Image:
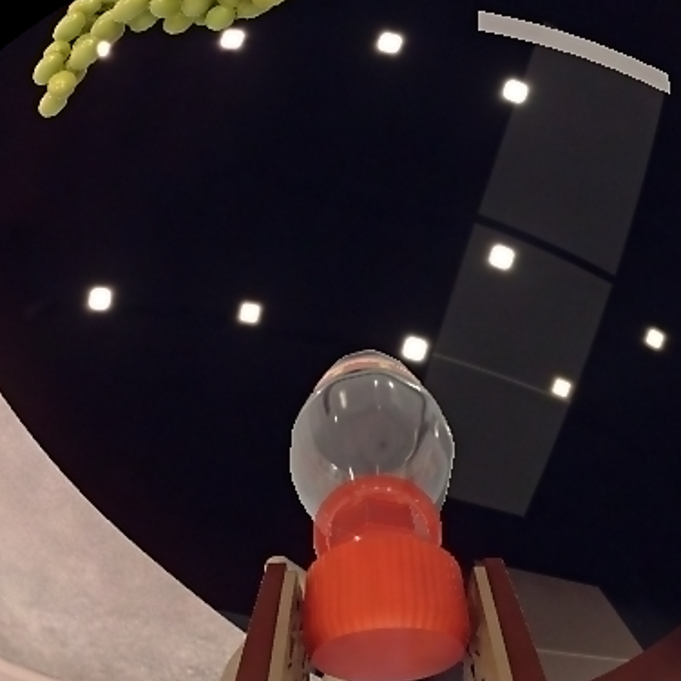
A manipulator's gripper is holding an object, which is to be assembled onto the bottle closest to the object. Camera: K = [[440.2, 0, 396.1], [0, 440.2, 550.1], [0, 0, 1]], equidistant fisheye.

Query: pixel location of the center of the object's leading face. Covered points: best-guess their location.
(383, 583)

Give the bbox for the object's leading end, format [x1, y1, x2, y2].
[305, 535, 460, 618]

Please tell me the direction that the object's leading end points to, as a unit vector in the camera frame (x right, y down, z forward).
[-0.07, -0.81, 0.58]

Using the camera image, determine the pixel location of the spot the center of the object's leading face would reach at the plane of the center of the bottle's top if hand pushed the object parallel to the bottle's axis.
(381, 562)

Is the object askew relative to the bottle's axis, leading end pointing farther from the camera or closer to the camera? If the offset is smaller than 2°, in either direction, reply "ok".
Closer

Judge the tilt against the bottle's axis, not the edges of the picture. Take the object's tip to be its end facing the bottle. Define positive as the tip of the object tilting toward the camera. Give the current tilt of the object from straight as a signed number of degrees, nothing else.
25

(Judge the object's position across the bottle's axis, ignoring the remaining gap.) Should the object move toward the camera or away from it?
away

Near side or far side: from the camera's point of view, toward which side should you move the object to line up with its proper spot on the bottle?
Far side
